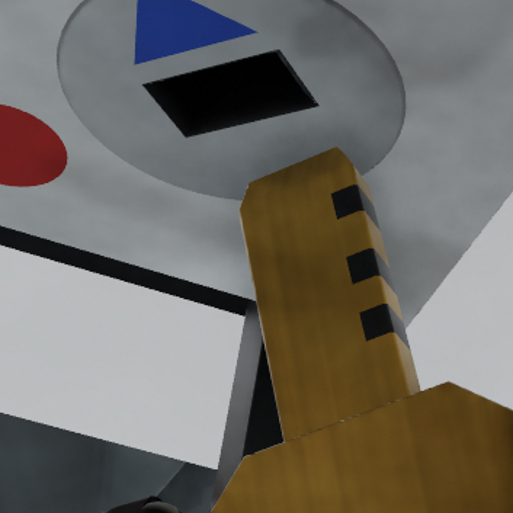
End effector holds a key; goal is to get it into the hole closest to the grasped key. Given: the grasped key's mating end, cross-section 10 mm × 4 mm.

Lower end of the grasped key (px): (296, 168)
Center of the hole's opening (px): (230, 95)
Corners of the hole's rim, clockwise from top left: (152, 87), (275, 56), (309, 102), (188, 131)
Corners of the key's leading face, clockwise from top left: (238, 180), (340, 138), (354, 157), (254, 198)
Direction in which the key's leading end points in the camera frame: [-0.20, -0.83, 0.52]
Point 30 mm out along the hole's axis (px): (168, 397)
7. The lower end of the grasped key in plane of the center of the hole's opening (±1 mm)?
No
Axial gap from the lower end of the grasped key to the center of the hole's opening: 9.4 mm
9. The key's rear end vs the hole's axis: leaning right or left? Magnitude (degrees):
18 deg right
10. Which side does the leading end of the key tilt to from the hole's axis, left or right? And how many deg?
18 deg left
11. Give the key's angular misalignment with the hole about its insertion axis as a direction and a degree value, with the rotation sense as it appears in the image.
clockwise 4 deg
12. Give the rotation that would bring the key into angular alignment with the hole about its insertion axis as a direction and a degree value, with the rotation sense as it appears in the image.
anticlockwise 4 deg
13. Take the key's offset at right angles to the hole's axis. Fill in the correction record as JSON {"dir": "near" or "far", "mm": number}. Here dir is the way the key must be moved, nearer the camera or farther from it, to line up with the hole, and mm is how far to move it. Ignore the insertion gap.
{"dir": "far", "mm": 3.7}
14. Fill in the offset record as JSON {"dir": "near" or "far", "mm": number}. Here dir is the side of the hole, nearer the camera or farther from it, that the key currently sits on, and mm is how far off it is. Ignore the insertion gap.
{"dir": "near", "mm": 3.7}
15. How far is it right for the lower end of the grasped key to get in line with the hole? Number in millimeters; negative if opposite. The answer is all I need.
-6.5
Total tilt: 18 deg
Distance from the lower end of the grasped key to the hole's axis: 7.5 mm
